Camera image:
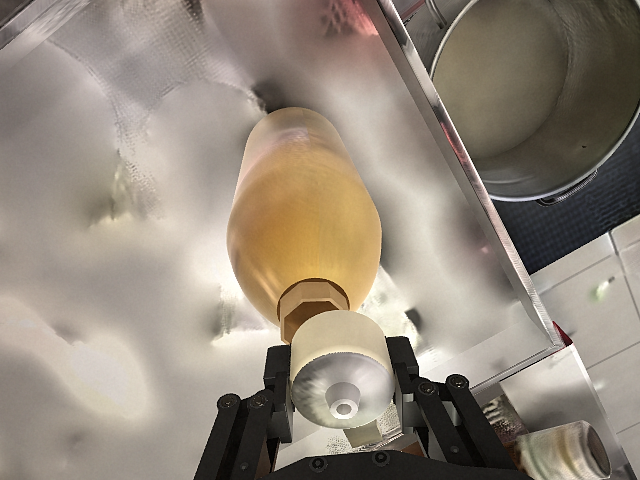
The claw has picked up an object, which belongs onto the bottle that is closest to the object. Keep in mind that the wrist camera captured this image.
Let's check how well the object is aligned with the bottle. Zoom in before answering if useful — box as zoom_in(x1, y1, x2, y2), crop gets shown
zoom_in(220, 200, 450, 430)
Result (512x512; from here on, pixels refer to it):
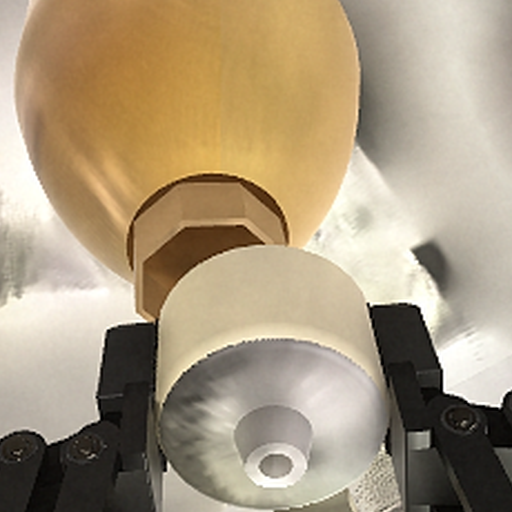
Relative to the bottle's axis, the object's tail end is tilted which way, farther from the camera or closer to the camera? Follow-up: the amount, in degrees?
1° closer
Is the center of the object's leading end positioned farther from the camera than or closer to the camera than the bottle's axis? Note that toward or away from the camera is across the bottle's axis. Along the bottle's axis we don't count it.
closer
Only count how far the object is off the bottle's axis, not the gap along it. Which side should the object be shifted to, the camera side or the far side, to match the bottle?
The far side, 2.6 mm.
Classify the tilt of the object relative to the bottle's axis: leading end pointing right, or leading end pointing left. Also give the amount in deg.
5° right
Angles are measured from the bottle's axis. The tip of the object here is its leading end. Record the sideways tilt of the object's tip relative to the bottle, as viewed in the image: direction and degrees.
Right, 5°
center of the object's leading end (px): (264, 329)
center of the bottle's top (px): (212, 284)
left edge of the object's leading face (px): (159, 343)
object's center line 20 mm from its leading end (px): (270, 411)
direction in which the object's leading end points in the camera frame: [-0.01, -0.43, 0.90]
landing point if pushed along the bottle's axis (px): (251, 265)
